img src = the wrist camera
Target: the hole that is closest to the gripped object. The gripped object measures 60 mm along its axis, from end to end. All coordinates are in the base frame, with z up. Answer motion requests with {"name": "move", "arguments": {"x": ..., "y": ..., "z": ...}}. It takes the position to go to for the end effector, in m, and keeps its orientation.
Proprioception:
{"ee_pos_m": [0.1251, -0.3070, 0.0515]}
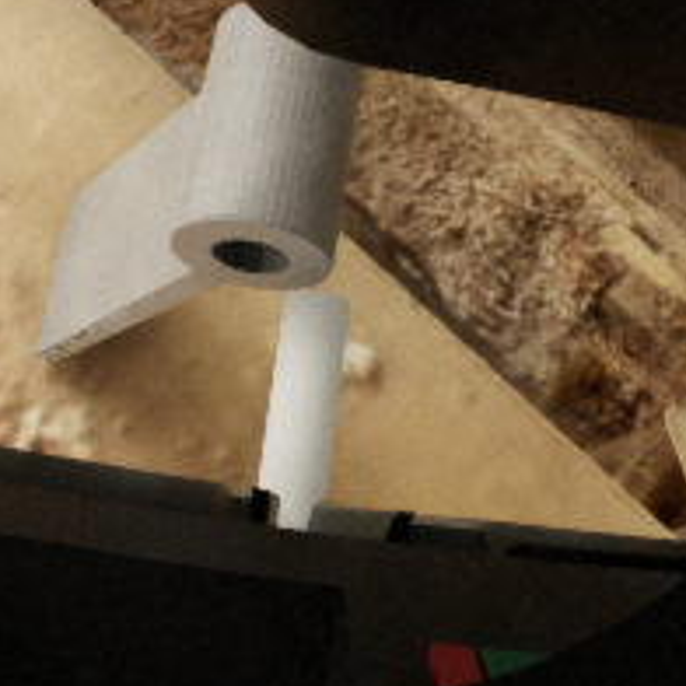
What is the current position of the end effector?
[0.1251, -0.3070, 0.0515]
